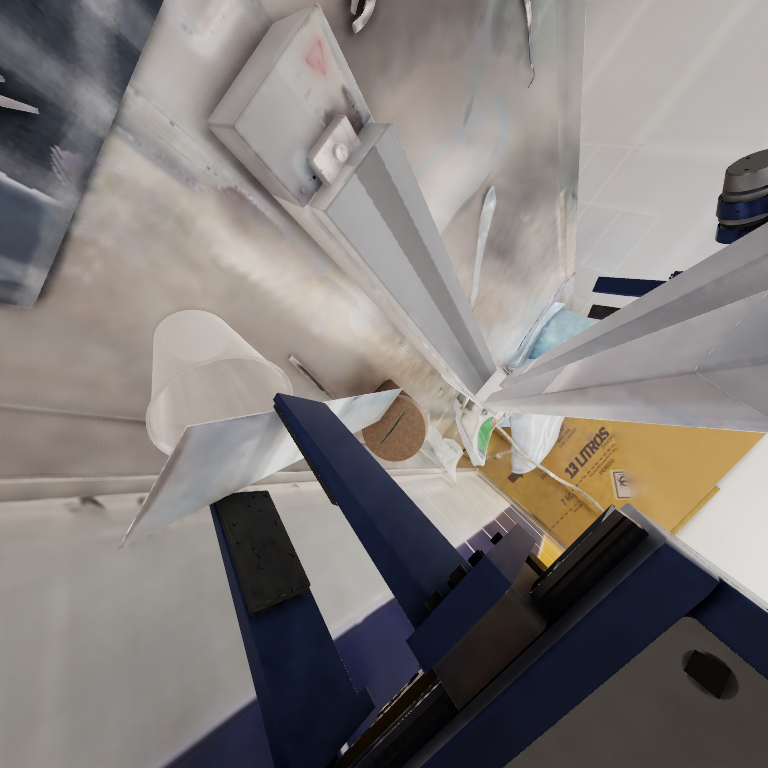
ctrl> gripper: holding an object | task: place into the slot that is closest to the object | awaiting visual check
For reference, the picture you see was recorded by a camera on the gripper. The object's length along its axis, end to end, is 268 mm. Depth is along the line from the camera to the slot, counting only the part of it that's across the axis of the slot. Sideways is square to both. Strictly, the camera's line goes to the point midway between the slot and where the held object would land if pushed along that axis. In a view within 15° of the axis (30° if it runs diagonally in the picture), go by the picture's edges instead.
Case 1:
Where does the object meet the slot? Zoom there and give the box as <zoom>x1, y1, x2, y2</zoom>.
<zoom>300, 320, 450, 470</zoom>
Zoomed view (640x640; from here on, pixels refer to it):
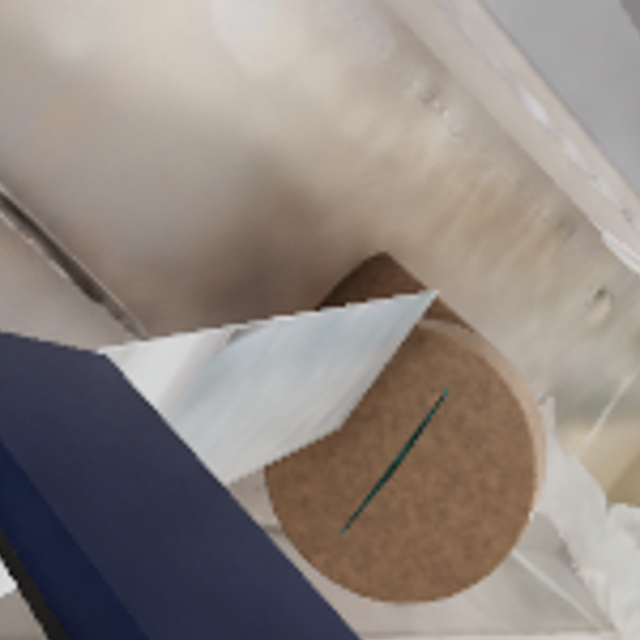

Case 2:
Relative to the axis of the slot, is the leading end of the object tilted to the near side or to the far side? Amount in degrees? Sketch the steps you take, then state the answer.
If it were straight, the object would be seen about 16° from end-on
It's seen about 16° from end-on
Its back end leans 16 - 16 = 0°
Final answer: 0°
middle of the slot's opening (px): (395, 464)
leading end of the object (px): (388, 359)
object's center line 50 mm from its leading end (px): (334, 379)
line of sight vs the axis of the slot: 18°

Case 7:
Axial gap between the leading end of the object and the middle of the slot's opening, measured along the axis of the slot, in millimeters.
Hard to tell at this size: probably 0 to 23 mm. A closer look would help.
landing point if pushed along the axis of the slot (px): (388, 359)
